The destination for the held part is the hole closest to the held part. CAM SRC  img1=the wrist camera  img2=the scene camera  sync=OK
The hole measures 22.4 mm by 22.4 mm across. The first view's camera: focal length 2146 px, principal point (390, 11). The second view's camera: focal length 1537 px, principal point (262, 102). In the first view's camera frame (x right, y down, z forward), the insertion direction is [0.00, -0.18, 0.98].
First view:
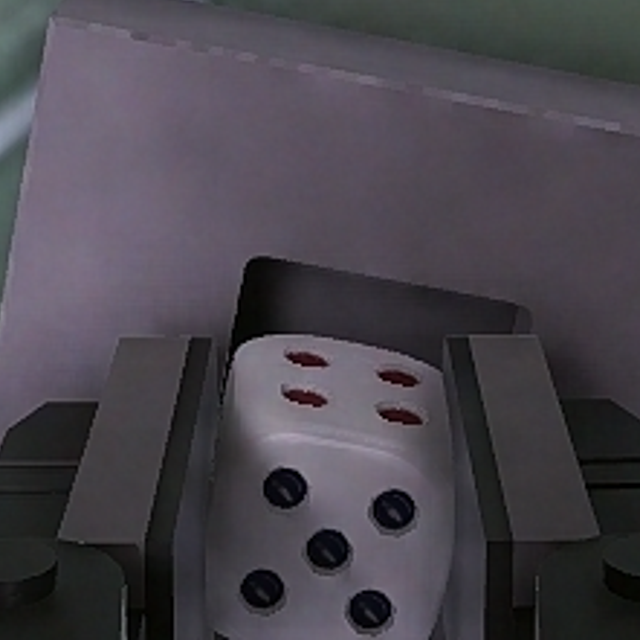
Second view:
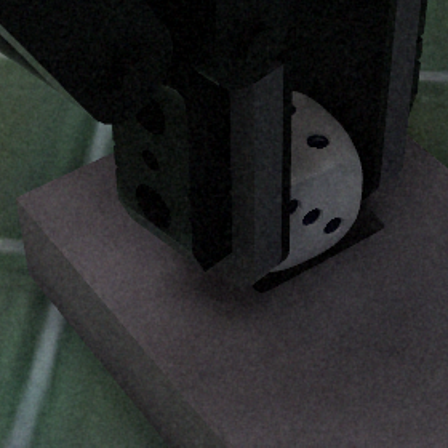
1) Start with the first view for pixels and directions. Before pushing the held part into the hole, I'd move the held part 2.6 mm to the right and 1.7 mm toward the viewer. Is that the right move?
No. Swing the held part's rear end 3 degrees toward the viewer, pivoting on its leading end. Then make that move, and push it straight in.
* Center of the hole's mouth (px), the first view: (363, 417)
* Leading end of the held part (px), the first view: (329, 443)
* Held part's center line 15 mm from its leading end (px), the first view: (327, 535)
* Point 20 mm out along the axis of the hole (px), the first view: (361, 526)
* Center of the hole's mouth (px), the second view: (278, 214)
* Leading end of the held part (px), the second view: (274, 223)
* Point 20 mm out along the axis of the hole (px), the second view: (276, 109)
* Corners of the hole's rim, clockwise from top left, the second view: (171, 203), (295, 141), (388, 226), (259, 295)
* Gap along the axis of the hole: 1.2 mm
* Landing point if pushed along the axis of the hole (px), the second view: (274, 229)
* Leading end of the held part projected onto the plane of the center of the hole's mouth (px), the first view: (329, 437)
